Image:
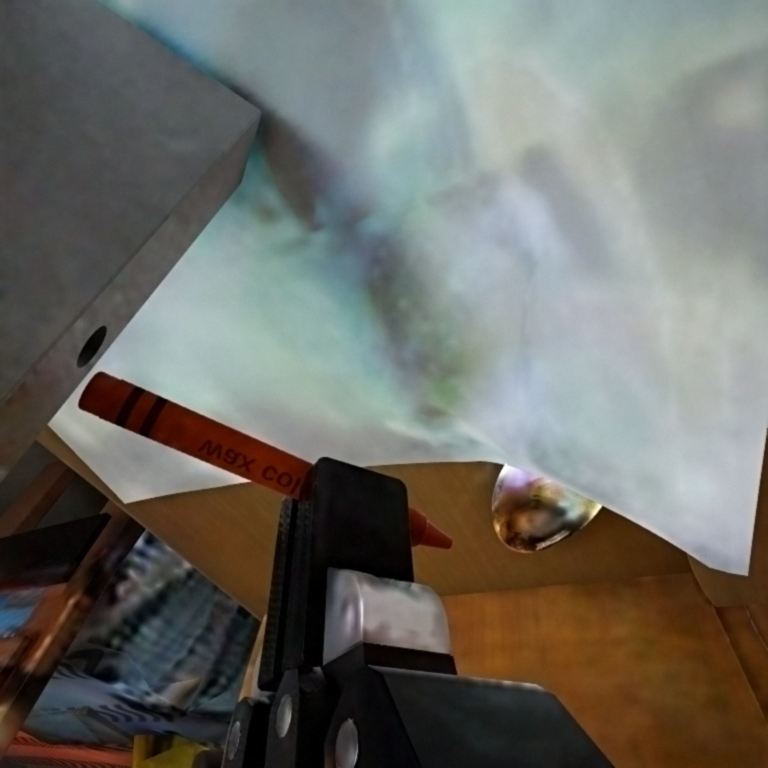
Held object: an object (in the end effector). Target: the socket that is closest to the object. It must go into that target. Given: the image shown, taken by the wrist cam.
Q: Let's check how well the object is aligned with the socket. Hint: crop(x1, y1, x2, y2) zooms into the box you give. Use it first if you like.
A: crop(0, 230, 320, 550)
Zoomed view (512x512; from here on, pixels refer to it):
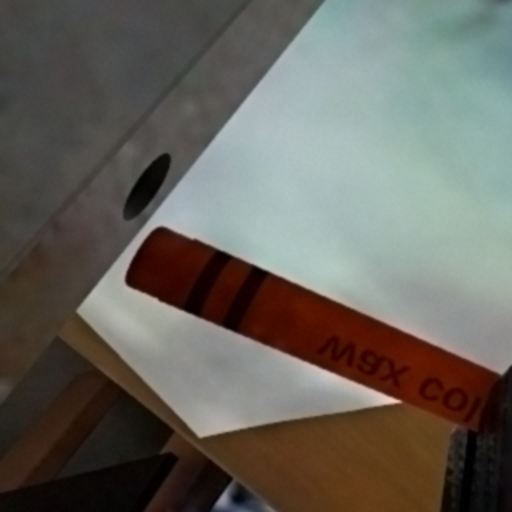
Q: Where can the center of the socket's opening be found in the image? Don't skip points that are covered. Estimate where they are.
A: (147, 187)
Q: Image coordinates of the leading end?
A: (142, 254)
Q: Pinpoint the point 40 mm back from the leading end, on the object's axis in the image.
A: (457, 389)
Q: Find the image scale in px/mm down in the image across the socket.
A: 8.3
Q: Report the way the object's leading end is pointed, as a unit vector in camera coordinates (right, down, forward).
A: [-0.85, -0.44, -0.29]
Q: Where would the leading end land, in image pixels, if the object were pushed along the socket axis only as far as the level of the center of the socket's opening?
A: (95, 232)
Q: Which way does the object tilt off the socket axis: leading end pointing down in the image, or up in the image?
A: Down
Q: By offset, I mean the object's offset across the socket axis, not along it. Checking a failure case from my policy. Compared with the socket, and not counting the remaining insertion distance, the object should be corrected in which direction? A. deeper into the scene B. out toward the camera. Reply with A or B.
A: A
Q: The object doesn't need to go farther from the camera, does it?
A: Yes, it does.
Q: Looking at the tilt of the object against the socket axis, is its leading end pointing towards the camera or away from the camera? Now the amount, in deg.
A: Towards, 2 degrees
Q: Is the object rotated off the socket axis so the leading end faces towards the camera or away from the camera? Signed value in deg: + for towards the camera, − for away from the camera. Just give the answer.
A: 2
